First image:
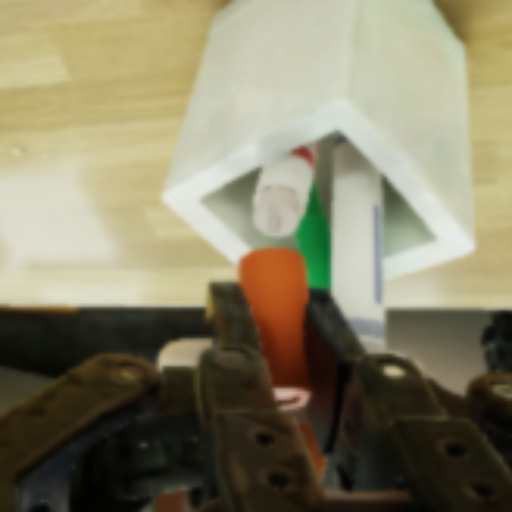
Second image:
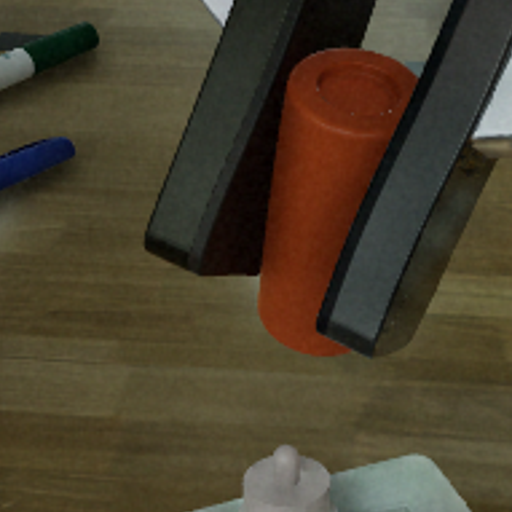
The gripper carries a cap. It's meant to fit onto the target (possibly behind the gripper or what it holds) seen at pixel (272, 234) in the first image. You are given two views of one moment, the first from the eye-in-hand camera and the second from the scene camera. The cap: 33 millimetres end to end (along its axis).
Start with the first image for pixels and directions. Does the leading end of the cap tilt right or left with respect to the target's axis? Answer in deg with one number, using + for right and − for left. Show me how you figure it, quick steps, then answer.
Leading end at x=271, y=263
30 mm back along its center line: x=279, y=386
If it were straight, that would be at x=253, y=375
The difference has a component of 28.2 px right
At about 4.81 px/mm, that's 28.2 / 4.81 = 5.9 mm
Its tail end leans asin(5.9 / 30) = 11° that way, so its leading end points left
So: -11

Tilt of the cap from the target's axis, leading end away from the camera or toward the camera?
Toward

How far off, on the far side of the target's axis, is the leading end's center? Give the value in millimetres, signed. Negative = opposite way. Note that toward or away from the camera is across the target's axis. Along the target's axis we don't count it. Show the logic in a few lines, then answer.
The first image: leading end at x=271, y=263, target at x=272, y=234
The second image: leading end at x=318, y=310, target at x=285, y=449
Let g be the gap along the axis, d the offset away from the first image's camera, and s the offset to the right in the first image
s ≈ 0.9 mm
In the first image it looks 6.9 mm out along the axis: 0.77 g + 0.64 d = 6.9
In the second image it looks 17.8 mm out along the axis: 0.73 g - 0.62 d - 0.29 s = 17.8
Solving: g = 16.8 mm, d = -9.4 mm
So: -9.4

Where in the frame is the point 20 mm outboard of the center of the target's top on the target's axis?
x=262, y=296

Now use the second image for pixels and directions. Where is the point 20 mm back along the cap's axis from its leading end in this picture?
x=341, y=187

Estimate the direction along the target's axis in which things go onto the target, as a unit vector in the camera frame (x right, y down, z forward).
[0.00, 0.72, 0.69]

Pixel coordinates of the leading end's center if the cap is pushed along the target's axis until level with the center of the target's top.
x=318, y=409

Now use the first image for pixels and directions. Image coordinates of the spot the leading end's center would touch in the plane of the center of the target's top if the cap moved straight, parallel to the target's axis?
x=280, y=211

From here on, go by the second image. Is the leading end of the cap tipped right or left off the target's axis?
Left

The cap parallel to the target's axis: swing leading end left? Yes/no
No
